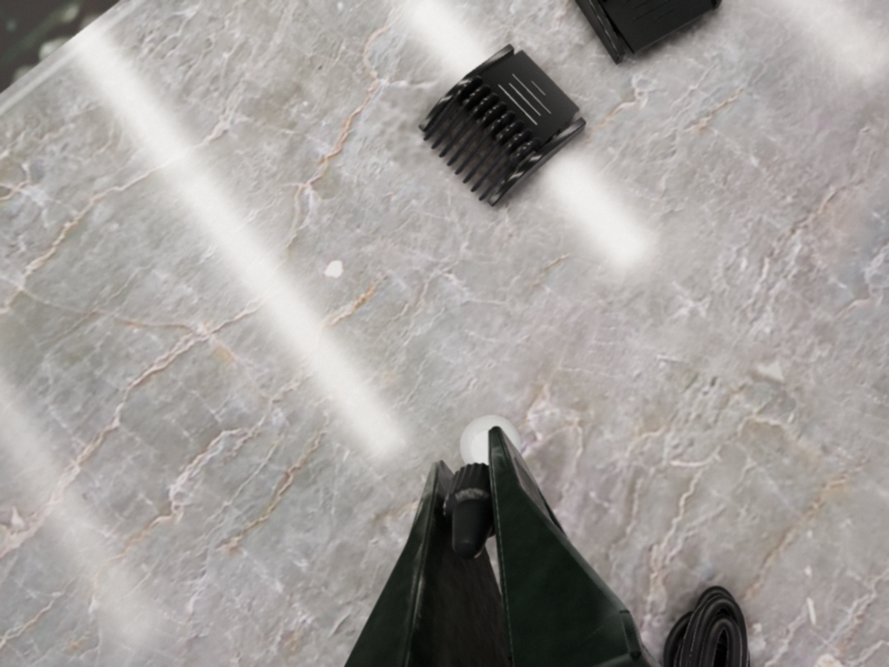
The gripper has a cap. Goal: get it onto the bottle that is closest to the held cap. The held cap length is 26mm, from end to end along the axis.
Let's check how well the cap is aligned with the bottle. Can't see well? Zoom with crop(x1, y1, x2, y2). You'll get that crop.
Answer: crop(410, 380, 600, 570)
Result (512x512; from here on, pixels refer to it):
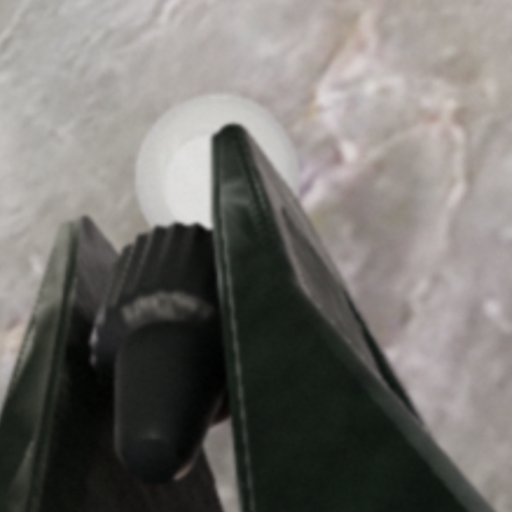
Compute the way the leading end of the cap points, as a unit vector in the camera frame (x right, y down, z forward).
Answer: [0.17, -0.30, 0.94]
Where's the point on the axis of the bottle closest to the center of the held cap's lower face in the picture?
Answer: [208, 209]
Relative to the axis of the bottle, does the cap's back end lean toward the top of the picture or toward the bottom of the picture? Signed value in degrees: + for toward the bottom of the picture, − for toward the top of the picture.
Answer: 24
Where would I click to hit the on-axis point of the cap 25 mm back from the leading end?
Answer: [153, 457]
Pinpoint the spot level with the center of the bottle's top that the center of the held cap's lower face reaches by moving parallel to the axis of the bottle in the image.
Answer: [198, 255]
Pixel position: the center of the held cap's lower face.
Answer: [188, 293]
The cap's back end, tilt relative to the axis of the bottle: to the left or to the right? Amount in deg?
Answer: left, 5°
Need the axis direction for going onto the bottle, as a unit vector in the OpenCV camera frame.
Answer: [0.09, 0.11, 0.99]
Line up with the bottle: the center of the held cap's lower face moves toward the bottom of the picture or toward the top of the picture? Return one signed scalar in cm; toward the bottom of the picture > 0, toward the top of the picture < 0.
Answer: -0.78
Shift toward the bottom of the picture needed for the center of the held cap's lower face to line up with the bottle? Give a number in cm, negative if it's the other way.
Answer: -0.78
